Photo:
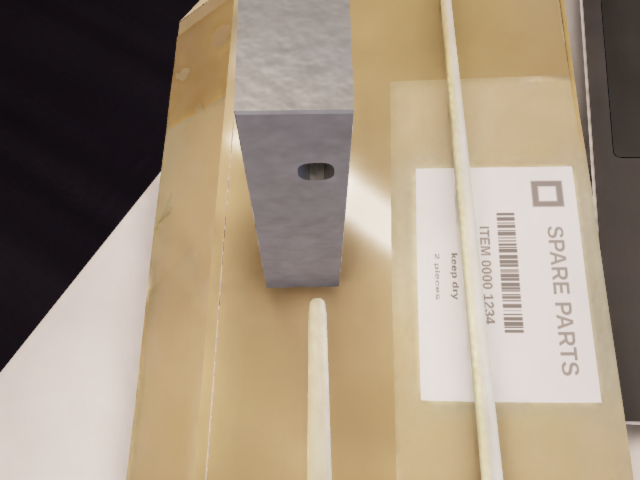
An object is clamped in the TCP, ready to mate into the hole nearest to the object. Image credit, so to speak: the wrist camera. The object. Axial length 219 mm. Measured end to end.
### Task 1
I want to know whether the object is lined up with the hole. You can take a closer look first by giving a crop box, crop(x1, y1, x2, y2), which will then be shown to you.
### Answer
crop(110, 60, 460, 410)
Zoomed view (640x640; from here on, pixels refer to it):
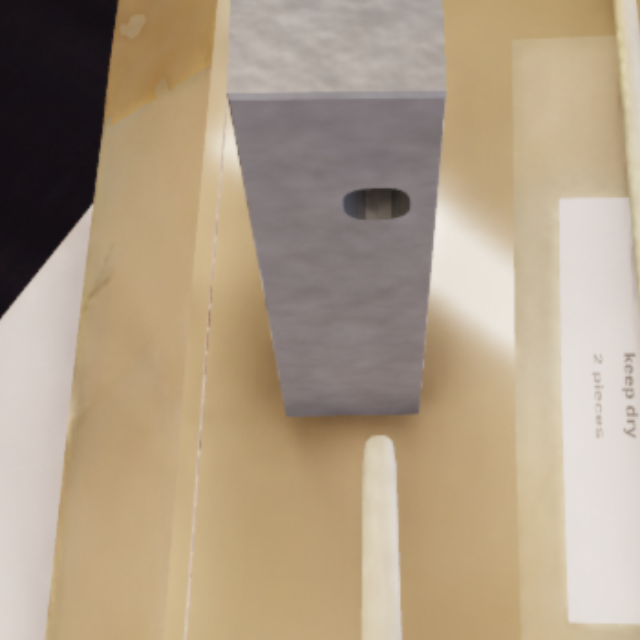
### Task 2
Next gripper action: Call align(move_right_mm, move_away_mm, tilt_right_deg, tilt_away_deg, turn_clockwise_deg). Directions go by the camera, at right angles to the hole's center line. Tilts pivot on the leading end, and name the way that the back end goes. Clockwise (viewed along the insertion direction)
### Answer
align(0.1, -1.8, 0, 15, 0)
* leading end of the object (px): [379, 440]
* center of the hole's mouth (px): [376, 204]
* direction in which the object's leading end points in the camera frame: [-0.01, -0.78, 0.63]
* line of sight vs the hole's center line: 61°
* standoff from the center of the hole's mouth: 29.2 mm
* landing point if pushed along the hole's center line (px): [375, 211]
